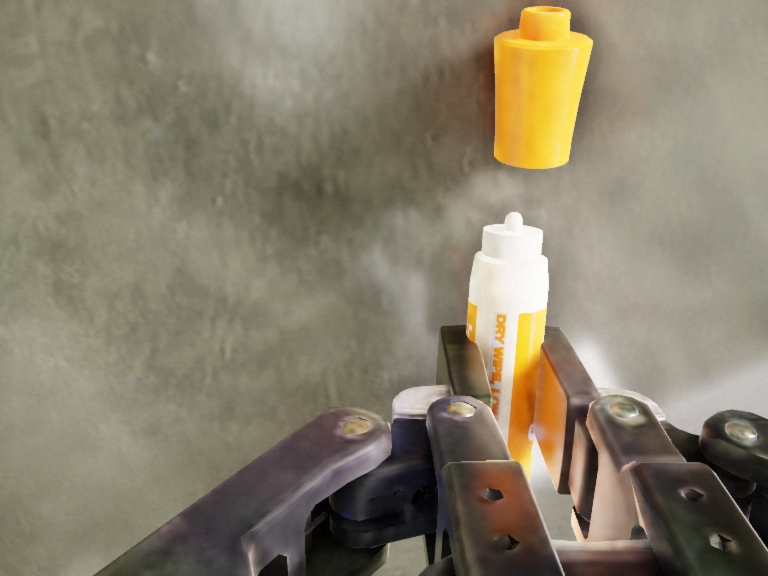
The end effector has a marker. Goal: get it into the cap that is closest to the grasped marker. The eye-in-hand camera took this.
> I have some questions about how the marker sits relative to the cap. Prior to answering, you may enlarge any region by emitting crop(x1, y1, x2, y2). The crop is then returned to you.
crop(350, 30, 690, 370)
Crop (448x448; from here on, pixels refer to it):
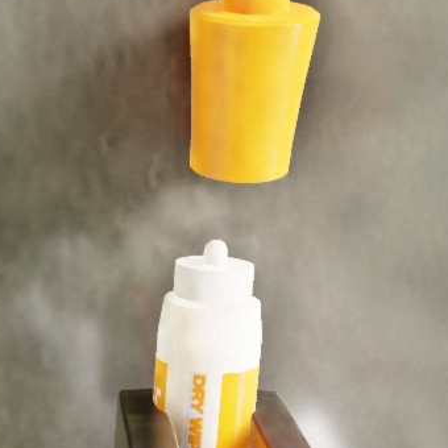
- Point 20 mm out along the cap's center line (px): (226, 279)
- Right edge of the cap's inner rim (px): (283, 168)
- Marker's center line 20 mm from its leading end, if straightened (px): (206, 346)
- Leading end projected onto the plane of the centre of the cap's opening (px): (223, 172)
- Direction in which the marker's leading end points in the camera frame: [0.03, -0.96, -0.29]
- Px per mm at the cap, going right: 6.4
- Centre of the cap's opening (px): (238, 166)
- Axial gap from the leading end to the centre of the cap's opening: 11 mm
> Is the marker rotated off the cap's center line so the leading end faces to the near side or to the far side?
Far side
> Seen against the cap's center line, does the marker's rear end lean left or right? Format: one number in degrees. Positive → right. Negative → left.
0.9
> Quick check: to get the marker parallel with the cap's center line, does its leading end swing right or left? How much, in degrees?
0.9 deg right
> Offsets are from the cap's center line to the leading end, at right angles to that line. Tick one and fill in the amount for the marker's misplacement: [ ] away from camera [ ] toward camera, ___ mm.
Toward camera, 3 mm
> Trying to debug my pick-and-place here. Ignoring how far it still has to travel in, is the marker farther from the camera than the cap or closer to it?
Closer
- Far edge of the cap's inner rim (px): (239, 152)
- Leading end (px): (216, 239)
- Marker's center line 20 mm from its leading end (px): (207, 357)
